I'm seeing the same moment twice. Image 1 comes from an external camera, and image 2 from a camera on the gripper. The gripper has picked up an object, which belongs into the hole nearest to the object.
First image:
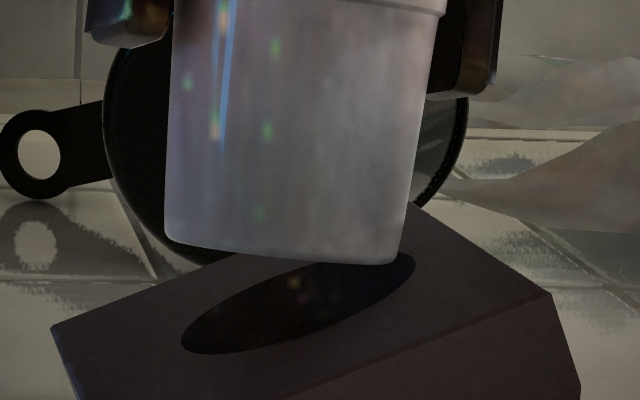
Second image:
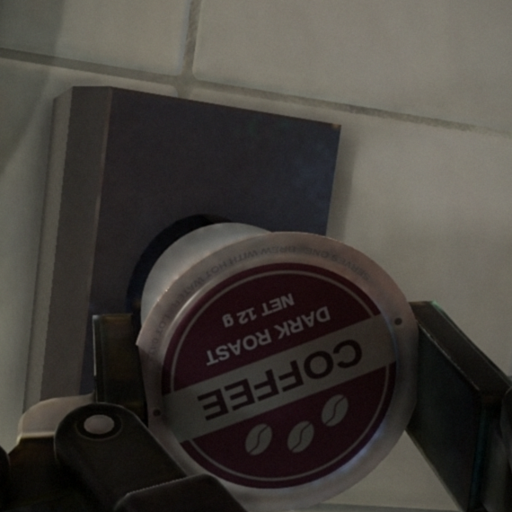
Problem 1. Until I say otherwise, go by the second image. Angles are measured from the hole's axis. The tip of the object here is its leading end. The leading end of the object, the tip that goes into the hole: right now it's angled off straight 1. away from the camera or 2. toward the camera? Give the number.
1
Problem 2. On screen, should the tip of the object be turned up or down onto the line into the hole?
down
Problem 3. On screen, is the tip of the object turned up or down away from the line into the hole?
up
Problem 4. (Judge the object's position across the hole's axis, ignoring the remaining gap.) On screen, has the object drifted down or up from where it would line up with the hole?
Up
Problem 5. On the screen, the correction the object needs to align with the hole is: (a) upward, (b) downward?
(b) downward
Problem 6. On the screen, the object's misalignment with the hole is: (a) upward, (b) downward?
(a) upward
